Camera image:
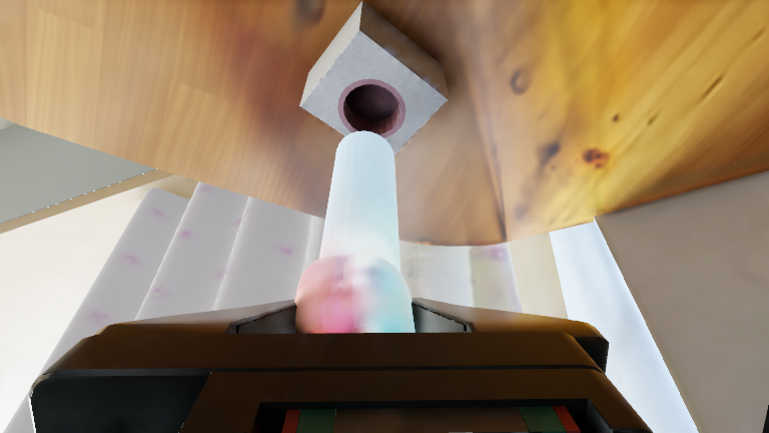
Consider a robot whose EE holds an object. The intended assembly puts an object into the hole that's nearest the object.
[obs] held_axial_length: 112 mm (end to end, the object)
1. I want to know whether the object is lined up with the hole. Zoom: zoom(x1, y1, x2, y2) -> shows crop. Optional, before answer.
zoom(200, 0, 570, 370)
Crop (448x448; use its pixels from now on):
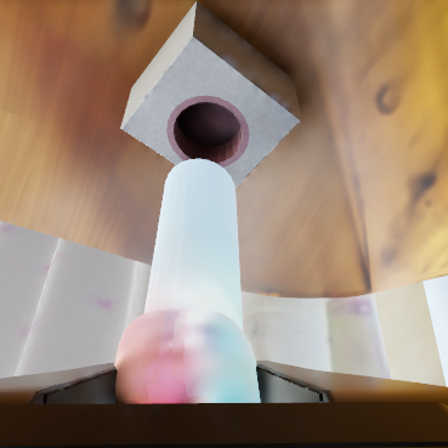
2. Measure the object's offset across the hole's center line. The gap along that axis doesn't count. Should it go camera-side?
Yes.
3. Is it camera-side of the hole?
No.
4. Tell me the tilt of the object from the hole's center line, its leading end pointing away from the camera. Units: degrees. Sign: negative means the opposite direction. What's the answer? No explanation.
6
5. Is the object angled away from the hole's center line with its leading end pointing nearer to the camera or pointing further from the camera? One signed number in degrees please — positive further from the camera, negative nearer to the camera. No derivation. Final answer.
6
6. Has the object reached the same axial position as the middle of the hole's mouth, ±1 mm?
No
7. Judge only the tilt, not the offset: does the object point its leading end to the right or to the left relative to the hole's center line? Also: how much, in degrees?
0°
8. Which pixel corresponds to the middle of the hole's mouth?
(208, 133)
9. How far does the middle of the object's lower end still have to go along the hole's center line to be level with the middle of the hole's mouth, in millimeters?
29 mm
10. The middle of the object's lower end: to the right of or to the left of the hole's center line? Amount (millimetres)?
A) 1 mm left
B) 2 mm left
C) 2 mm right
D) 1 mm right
B
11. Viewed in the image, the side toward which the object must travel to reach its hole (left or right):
Right
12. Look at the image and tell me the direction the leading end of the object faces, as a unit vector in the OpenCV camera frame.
[0.00, -0.55, 0.83]
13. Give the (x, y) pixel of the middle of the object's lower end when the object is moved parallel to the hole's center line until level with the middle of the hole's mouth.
(202, 147)
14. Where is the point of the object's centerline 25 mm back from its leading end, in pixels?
(197, 226)
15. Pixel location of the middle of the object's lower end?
(200, 189)
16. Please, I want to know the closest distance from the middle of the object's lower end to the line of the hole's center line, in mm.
6
